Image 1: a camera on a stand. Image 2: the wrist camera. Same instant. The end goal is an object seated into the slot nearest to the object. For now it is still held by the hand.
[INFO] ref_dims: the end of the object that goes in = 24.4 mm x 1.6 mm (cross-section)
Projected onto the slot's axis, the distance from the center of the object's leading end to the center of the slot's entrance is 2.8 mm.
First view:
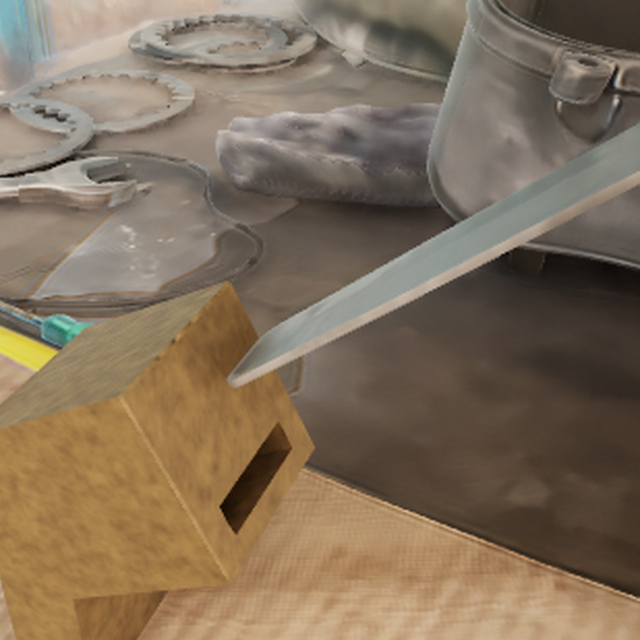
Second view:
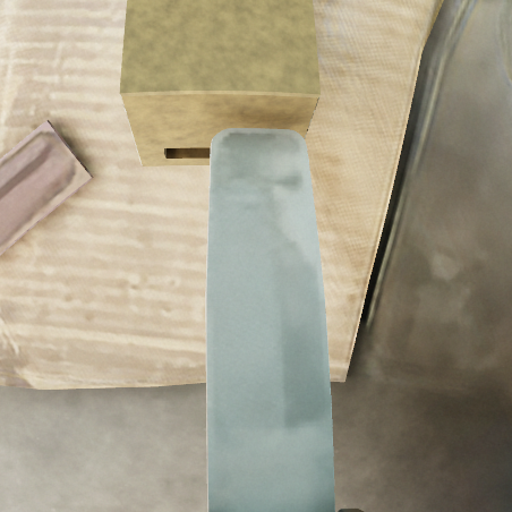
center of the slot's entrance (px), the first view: (258, 475)
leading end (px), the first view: (244, 362)
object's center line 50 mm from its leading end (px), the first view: (461, 245)
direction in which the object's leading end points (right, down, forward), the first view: [-0.69, 0.33, 0.64]
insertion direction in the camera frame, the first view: [-0.79, 0.17, 0.59]
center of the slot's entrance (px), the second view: (218, 153)
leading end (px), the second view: (259, 129)
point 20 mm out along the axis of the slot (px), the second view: (218, 219)
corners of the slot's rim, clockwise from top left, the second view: (163, 148), (273, 148), (270, 159), (165, 158)
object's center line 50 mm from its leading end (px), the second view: (268, 318)
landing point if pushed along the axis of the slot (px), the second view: (259, 119)
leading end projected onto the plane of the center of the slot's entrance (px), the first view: (232, 365)
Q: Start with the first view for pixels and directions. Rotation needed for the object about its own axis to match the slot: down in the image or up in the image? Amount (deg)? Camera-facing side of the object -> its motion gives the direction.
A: down, 1°
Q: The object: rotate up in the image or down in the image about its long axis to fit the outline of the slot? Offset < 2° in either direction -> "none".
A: none
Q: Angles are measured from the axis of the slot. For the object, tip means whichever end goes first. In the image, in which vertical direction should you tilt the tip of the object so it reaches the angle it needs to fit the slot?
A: Up
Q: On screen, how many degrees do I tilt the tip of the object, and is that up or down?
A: 10°, up
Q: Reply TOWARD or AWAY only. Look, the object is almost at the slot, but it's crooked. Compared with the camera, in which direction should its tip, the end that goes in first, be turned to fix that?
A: TOWARD
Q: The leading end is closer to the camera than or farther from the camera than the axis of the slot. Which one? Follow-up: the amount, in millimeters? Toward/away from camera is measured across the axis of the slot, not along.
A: closer, 0.3 mm
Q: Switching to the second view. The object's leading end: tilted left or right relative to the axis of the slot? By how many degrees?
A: left, 1°
